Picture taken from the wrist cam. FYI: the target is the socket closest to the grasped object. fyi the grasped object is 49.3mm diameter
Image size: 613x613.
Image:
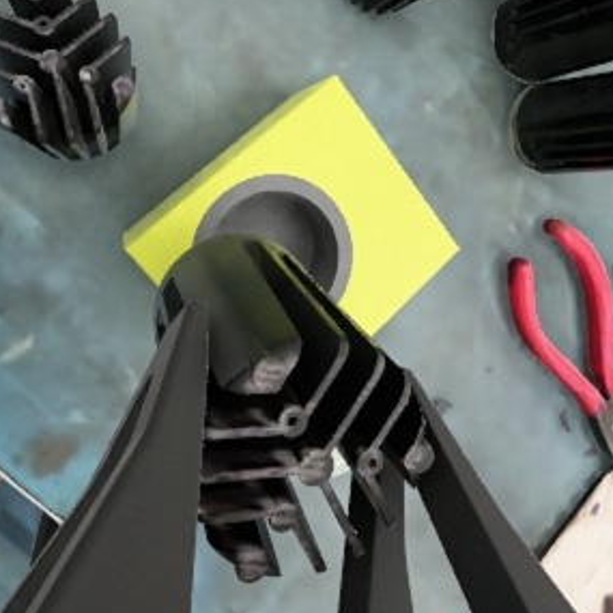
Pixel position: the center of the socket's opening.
[275, 259]
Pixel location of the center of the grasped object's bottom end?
[234, 311]
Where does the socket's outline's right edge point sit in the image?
[338, 256]
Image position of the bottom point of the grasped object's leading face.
[233, 387]
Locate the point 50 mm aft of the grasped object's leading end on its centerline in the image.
[277, 393]
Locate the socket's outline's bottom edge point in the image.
[275, 327]
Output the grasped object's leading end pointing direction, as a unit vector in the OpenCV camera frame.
[-0.24, -0.13, 0.96]
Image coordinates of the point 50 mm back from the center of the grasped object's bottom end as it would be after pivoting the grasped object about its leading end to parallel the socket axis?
[285, 370]
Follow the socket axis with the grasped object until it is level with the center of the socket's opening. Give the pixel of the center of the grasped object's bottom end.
[218, 293]
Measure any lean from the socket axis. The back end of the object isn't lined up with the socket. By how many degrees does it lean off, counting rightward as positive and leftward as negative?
-2°
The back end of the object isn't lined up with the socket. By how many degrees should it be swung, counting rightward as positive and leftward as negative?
+2°
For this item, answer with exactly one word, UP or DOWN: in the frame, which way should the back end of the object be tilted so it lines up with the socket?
UP
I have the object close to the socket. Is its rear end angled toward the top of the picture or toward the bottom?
Bottom
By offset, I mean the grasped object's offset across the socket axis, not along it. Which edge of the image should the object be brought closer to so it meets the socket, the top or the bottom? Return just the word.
top
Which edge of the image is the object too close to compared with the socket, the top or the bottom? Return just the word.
bottom
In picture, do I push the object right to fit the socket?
Yes
